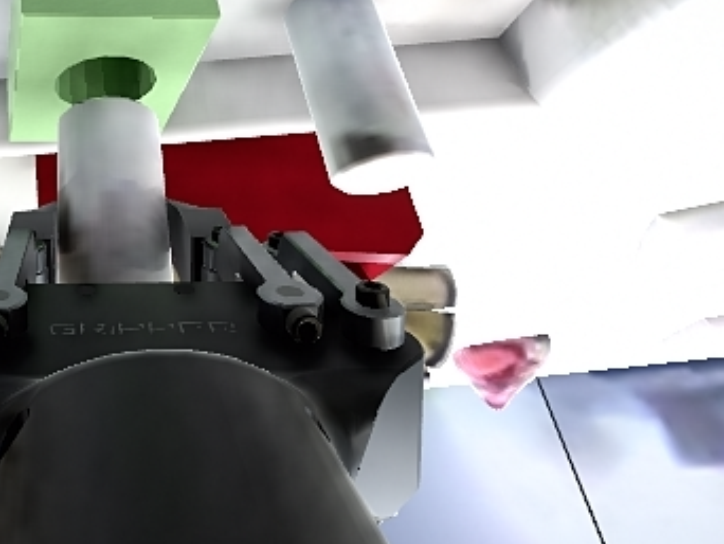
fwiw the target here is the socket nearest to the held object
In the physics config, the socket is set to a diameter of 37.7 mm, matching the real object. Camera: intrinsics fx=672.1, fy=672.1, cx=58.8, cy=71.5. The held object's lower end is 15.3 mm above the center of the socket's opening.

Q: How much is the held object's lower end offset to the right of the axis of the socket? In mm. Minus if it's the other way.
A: -1
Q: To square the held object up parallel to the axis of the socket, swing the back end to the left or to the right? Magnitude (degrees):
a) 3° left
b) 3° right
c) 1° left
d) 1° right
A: b
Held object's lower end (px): [107, 118]
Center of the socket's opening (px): [105, 83]
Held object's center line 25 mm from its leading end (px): [110, 183]
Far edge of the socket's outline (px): [108, 108]
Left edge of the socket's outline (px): [54, 89]
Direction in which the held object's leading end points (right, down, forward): [-0.01, -0.85, 0.53]
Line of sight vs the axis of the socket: 59°
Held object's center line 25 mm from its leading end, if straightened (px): [114, 183]
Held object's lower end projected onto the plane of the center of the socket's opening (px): [103, 81]
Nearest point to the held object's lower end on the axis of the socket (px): [109, 120]
